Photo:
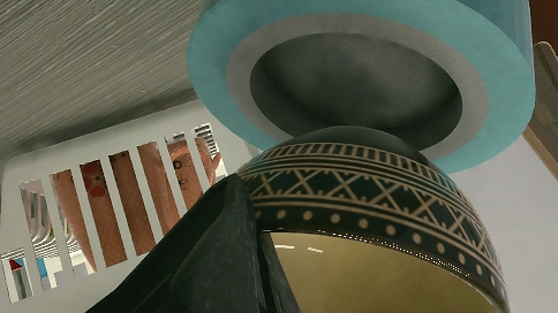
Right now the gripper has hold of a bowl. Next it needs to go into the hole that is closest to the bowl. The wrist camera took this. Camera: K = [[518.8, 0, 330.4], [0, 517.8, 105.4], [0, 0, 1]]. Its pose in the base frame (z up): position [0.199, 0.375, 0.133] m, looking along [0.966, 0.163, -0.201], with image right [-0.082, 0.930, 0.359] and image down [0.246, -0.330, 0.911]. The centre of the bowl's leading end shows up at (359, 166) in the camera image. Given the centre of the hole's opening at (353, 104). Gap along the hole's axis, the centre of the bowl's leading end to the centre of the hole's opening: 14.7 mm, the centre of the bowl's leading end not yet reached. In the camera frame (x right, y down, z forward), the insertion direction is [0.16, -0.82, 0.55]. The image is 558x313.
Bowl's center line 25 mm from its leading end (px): (350, 219)
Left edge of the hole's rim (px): (250, 88)
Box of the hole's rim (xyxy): [250, 32, 462, 156]
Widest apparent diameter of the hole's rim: 214 px
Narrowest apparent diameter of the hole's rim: 120 px
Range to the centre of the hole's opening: 20.4 cm
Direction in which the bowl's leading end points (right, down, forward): [0.17, -0.74, 0.65]
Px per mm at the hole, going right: 2.6
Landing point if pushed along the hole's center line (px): (364, 136)
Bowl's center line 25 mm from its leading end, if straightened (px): (351, 223)

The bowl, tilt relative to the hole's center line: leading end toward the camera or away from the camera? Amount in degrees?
Away, 8 degrees

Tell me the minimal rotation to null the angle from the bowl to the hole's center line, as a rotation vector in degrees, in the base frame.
[-2, 7, 4]

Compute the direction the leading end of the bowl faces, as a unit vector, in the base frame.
[0.44, 0.51, -0.74]

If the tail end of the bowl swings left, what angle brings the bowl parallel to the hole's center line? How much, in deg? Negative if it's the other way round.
-1

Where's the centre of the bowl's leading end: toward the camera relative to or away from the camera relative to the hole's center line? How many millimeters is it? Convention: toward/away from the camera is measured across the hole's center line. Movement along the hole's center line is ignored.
Away, 22.6 mm

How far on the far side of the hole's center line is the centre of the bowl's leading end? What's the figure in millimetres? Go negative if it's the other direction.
22.6

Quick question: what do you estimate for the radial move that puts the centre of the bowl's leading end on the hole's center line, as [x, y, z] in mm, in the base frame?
[-20.7, -3.5, -10.4]
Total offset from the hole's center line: 23.4 mm
